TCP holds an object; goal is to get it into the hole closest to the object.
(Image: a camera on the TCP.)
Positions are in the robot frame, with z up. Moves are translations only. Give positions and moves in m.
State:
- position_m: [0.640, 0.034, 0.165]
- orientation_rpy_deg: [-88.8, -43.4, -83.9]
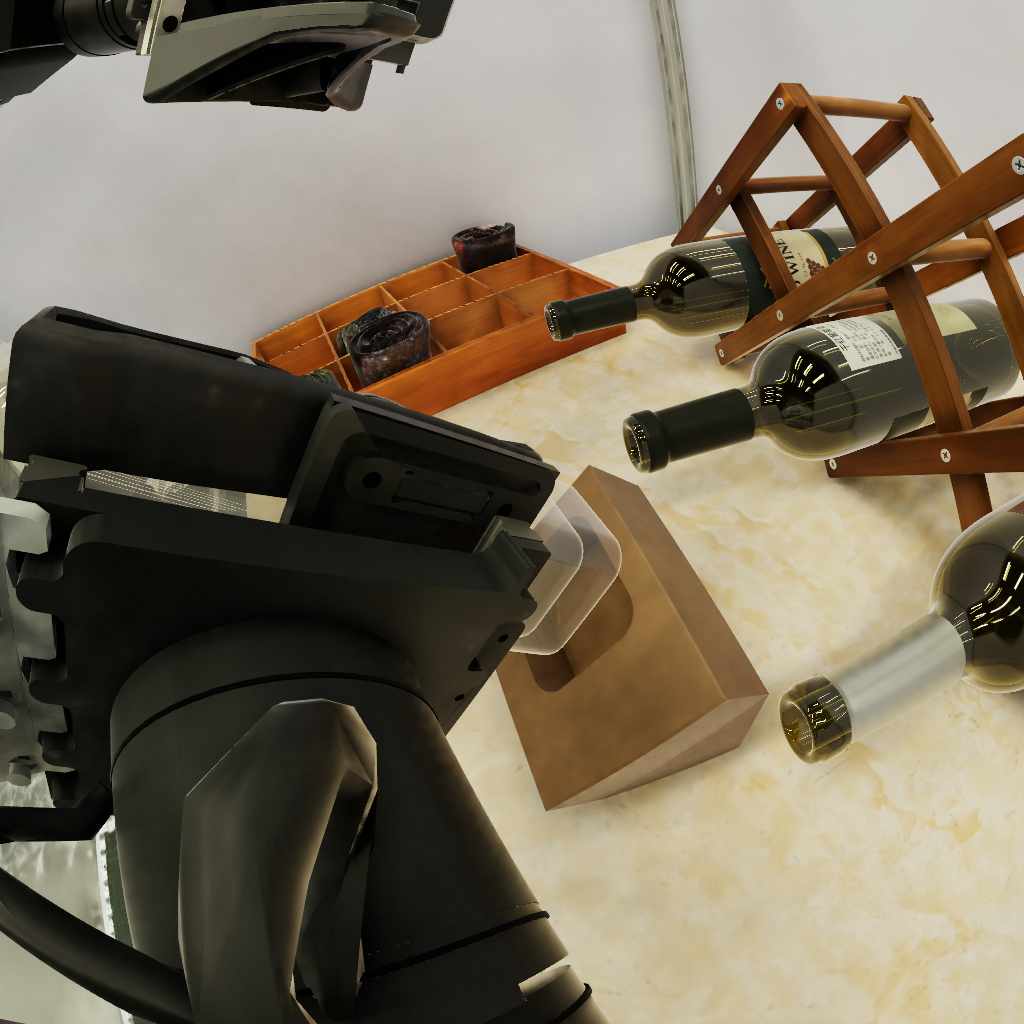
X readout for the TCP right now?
0.640
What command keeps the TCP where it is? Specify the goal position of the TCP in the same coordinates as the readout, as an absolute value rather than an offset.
[0.640, 0.034, 0.165]
